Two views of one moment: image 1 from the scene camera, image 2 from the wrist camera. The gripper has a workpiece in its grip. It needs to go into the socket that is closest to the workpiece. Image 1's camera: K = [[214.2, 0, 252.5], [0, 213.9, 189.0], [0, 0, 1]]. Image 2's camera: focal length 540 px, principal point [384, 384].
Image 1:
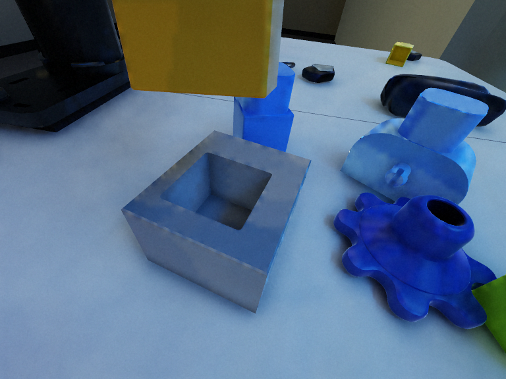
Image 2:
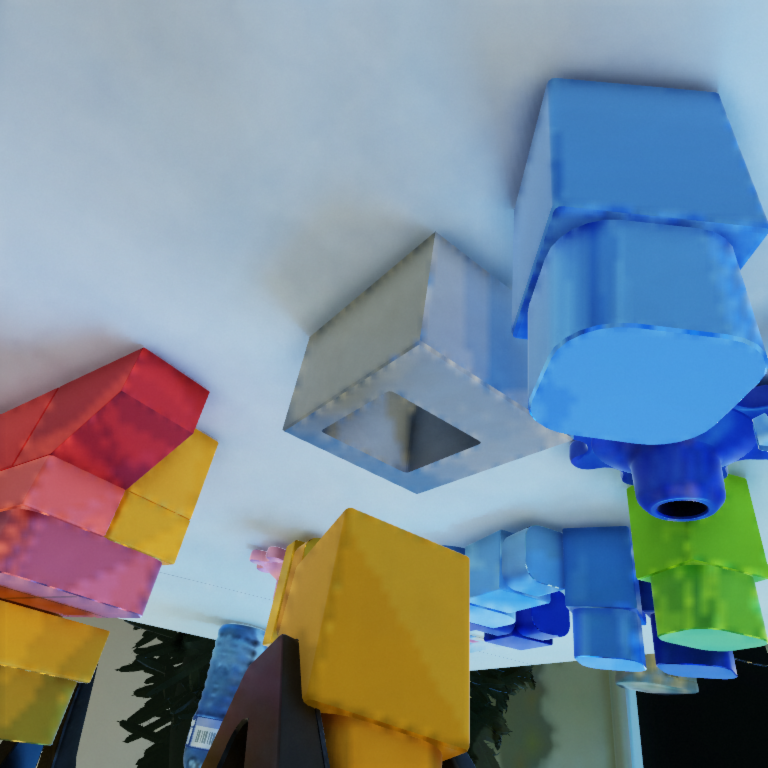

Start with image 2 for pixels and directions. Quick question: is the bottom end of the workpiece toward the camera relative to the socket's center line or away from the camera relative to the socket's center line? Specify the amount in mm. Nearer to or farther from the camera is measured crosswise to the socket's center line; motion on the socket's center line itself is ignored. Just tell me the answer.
1.9 mm toward
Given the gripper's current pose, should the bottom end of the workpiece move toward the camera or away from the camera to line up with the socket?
Away
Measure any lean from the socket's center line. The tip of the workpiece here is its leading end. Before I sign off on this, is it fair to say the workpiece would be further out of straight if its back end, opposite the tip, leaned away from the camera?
No
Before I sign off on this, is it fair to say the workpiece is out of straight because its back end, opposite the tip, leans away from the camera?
No
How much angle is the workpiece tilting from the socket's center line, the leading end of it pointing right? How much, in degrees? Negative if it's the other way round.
-1
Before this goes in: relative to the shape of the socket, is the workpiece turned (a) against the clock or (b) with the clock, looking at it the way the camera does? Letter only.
a
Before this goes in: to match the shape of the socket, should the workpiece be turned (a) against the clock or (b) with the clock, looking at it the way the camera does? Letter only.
b
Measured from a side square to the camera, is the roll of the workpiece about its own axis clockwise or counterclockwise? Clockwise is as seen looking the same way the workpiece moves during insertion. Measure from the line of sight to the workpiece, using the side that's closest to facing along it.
Clockwise
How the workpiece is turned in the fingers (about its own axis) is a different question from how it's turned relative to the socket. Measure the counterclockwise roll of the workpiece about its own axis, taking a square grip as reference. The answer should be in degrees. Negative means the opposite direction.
10
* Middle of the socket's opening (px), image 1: [220, 184]
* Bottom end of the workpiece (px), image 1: [217, 88]
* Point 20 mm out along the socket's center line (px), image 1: [219, 139]
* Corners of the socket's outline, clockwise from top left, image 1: [158, 197], [206, 151], [272, 173], [240, 231]
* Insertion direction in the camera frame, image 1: [-0.09, 0.71, 0.70]
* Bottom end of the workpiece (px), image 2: [379, 562]
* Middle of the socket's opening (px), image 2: [399, 436]
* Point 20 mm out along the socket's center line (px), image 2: [388, 505]
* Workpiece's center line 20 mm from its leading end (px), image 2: [366, 649]
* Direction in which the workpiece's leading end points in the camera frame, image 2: [0.12, -0.65, 0.75]
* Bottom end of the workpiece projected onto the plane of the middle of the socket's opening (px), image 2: [399, 433]
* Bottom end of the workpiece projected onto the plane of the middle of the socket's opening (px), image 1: [219, 181]
